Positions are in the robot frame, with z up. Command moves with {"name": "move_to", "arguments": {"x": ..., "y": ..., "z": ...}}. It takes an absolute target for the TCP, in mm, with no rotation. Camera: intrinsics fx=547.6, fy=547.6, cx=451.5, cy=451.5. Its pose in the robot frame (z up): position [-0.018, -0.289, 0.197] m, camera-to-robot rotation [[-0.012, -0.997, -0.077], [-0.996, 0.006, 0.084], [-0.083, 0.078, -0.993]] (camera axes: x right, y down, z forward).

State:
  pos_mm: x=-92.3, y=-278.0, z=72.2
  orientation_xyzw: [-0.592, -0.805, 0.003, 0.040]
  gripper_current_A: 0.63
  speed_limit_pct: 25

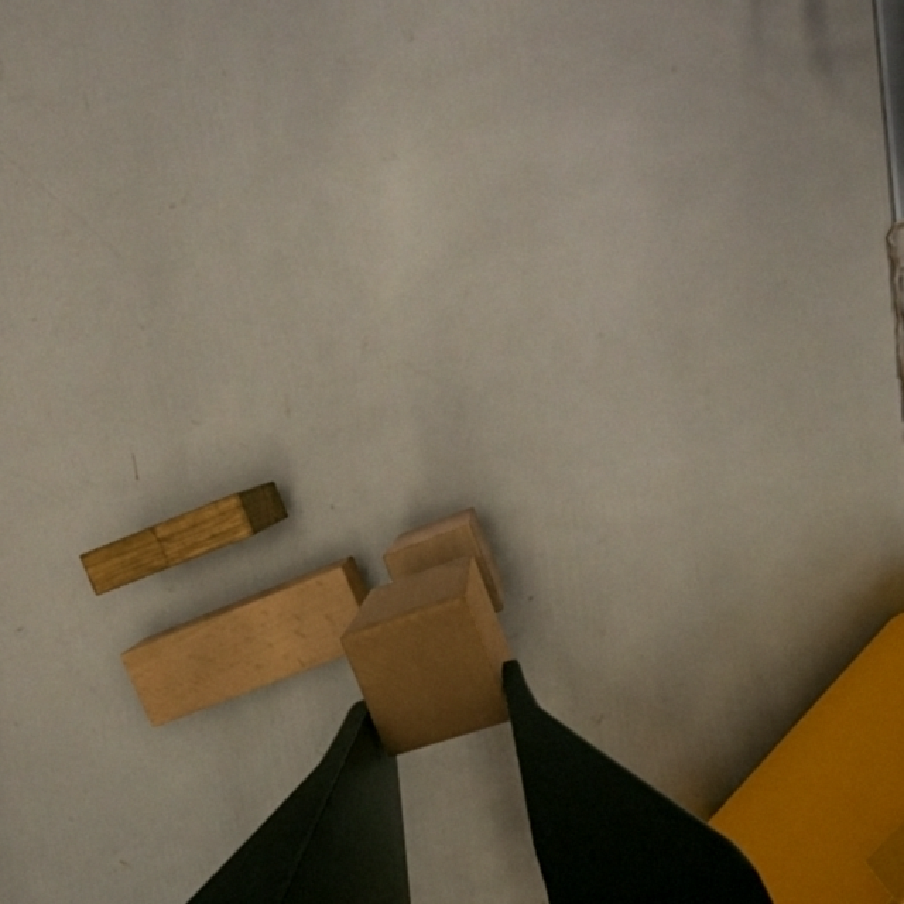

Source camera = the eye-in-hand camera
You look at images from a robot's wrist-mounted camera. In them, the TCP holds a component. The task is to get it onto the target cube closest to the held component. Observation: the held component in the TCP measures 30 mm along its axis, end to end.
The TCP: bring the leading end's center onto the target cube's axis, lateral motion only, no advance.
{"name": "move_to", "arguments": {"x": -89.4, "y": -276.2, "z": 72.2}}
